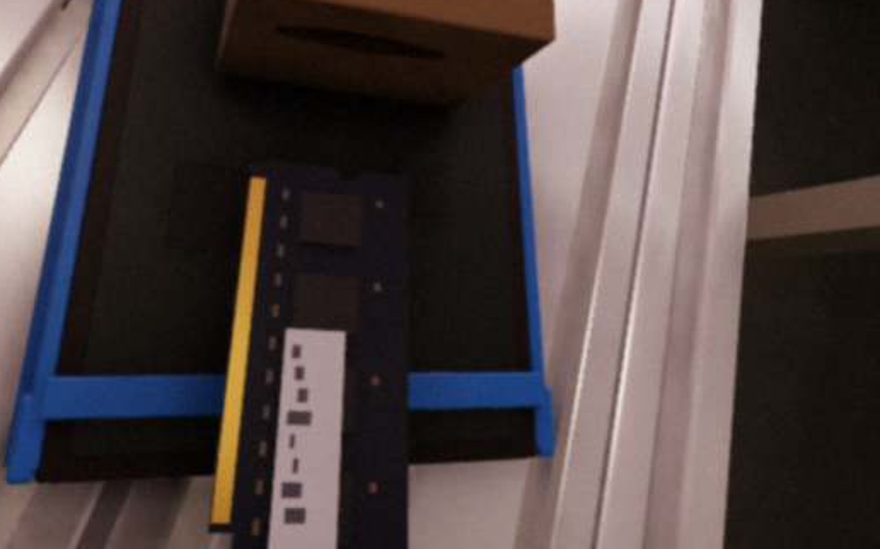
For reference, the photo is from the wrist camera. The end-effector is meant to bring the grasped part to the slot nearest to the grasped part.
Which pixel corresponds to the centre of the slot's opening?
(363, 42)
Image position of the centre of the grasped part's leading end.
(331, 168)
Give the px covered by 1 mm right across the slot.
5.0
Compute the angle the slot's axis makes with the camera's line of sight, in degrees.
68°
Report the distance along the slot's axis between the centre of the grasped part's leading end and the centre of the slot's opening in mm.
25.2 mm
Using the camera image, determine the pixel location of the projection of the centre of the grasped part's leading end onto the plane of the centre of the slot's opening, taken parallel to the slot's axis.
(342, 44)
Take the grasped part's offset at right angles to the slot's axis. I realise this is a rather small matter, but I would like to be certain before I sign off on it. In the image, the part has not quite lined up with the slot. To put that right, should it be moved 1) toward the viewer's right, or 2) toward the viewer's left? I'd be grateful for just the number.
1
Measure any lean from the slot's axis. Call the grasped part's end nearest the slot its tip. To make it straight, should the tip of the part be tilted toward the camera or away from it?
The tip should be tilted 6° toward the camera.
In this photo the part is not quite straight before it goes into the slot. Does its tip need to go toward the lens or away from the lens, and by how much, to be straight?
Toward the lens, 6°
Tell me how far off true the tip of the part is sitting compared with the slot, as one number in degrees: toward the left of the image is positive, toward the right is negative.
2°
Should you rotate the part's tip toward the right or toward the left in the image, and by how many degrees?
Toward the right, 2°
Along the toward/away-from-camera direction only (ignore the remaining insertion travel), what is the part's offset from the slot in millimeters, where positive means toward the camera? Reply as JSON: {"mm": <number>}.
{"mm": -1.7}
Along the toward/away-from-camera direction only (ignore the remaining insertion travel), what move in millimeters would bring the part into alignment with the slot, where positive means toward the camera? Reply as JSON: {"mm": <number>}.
{"mm": 1.7}
